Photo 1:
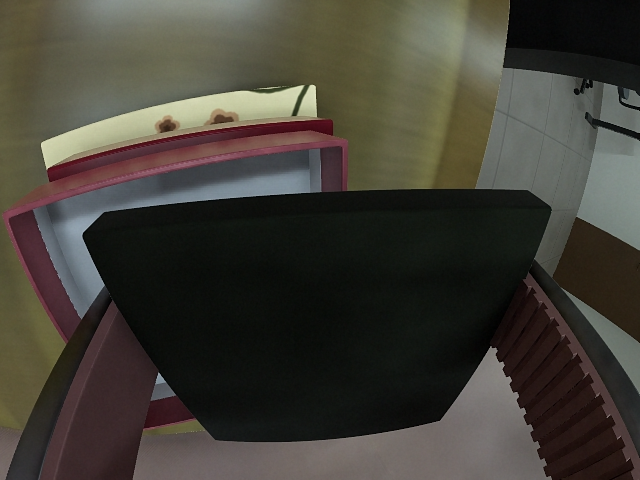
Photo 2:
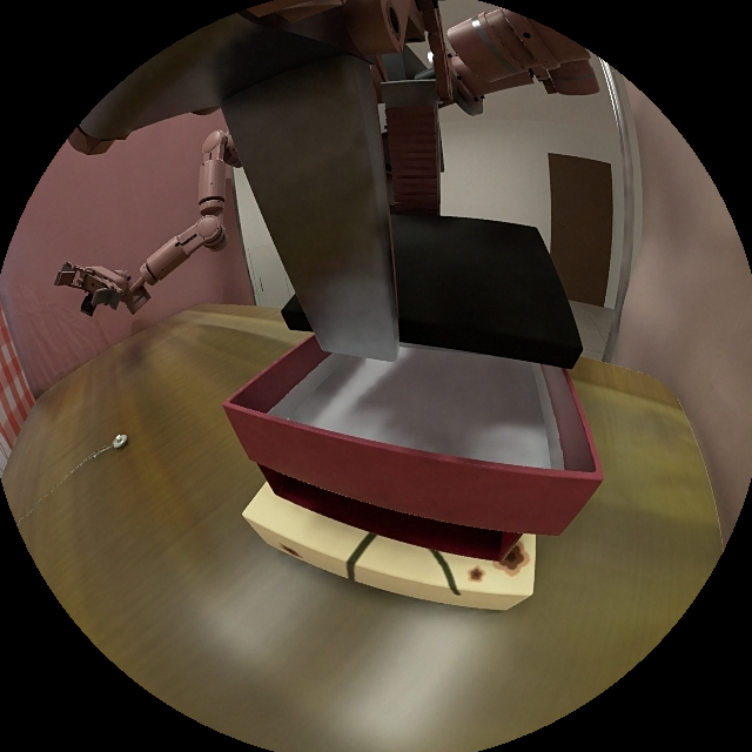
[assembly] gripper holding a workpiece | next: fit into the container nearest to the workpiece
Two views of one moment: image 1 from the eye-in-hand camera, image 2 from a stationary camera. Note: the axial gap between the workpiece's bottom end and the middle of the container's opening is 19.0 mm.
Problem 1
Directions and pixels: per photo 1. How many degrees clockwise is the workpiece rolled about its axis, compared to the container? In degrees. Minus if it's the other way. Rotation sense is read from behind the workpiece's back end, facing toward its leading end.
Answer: -1
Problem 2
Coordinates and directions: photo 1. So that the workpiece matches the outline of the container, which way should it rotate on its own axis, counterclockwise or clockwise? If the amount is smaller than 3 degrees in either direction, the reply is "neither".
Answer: neither
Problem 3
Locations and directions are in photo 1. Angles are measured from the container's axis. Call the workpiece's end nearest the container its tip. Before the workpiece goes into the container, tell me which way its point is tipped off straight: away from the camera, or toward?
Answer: Toward
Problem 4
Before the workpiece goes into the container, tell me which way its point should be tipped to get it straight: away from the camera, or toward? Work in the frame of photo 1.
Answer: Away
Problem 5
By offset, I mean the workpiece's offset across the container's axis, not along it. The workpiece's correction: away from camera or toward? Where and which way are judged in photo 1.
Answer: Toward the camera.
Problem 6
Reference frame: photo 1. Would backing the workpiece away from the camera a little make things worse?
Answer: Yes
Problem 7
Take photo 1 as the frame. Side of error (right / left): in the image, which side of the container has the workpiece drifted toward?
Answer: Right
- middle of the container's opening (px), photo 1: [206, 328]
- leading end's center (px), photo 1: [327, 354]
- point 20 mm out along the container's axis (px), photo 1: [220, 388]
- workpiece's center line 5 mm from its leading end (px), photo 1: [329, 371]
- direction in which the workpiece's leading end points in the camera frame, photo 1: [-0.08, -0.53, 0.84]
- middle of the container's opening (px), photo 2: [423, 347]
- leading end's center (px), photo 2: [440, 270]
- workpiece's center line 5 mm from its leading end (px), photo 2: [440, 257]
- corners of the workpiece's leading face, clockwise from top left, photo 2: [369, 229], [534, 242], [572, 371], [288, 331]
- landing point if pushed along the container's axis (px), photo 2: [441, 319]
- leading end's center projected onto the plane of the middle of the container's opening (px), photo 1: [297, 306]
